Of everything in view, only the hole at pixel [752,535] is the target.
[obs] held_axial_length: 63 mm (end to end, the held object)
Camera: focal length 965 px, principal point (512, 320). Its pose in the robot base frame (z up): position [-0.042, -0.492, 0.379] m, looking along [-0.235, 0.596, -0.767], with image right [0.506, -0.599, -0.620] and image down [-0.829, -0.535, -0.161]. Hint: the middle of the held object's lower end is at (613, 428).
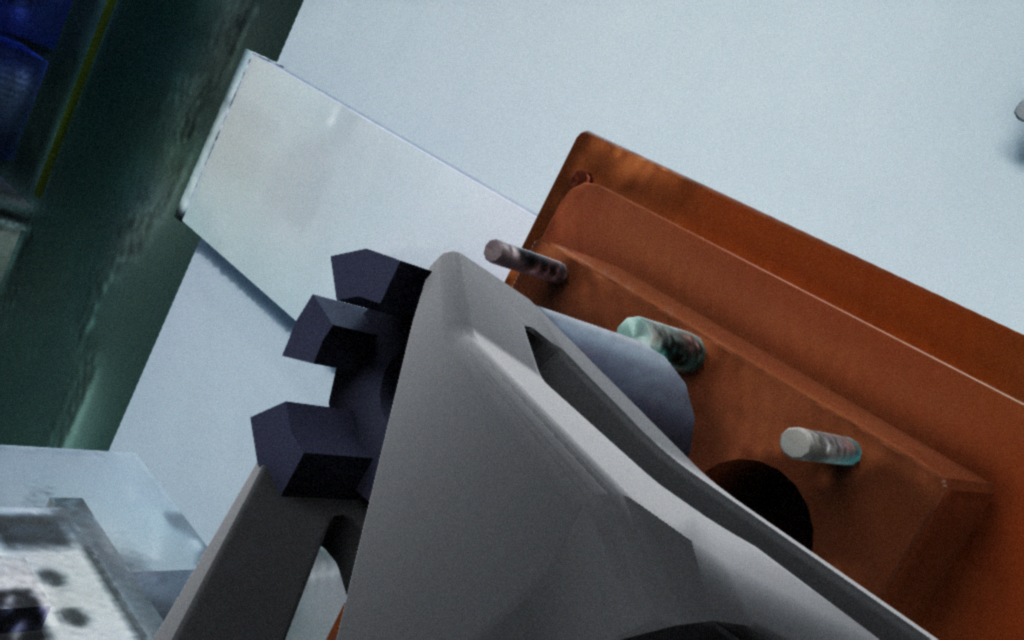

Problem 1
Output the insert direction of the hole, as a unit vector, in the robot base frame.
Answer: [0.00, 0.00, -1.00]
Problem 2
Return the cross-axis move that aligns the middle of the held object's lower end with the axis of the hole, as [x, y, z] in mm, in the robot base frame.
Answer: [-15.2, -8.7, 0.0]
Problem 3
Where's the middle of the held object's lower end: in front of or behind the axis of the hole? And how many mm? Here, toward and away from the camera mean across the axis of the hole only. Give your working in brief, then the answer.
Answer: Leading end at (613, 428), hole at (752, 535)
Gap along the axis ≈ 56.9 mm
Pushed straight in, it lands at (762, 449)
Its miss has a component of 9.1 px toward the viewer
Scale that way ≈ 4.6 px/mm
Offset = 9.1 / 4.6 = 2.0 mm
Answer: In front, 2.0 mm
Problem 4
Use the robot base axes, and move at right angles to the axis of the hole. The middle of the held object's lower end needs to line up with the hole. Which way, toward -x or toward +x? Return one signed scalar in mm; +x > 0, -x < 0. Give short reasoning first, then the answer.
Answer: Move toward the bottom of the picture ≈ 17.4 mm, along [-0.81, -0.59, 0.00]
Move away from the viewer ≈ 2.0 mm, along [-0.59, 0.81, 0.00]
x: 17.4 × -0.81 + 2.0 × -0.59 = -15.3 mm
Answer: -15.3
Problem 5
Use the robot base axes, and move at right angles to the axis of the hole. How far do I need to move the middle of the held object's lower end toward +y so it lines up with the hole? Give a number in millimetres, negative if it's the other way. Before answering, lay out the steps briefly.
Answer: Move toward the bottom of the picture ≈ 17.4 mm, along [-0.81, -0.59, 0.00]
Move away from the viewer ≈ 2.0 mm, along [-0.59, 0.81, 0.00]
y: 17.4 × -0.59 + 2.0 × 0.81 = -8.6 mm
Answer: -8.6
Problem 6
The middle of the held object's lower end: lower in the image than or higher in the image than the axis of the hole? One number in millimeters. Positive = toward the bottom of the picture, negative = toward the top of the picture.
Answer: -17.4
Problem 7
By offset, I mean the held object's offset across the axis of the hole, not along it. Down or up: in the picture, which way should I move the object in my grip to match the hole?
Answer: down
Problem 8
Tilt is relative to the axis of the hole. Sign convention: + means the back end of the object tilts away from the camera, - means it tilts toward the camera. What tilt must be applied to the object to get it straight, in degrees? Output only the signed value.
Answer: +5
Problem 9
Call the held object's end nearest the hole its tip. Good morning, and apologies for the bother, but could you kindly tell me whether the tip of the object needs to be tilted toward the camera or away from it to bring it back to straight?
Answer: Toward
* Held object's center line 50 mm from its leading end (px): (416, 396)
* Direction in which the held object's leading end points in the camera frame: [0.55, 0.17, 0.82]
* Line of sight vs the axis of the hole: 25°
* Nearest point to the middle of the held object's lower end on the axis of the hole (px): (598, 538)
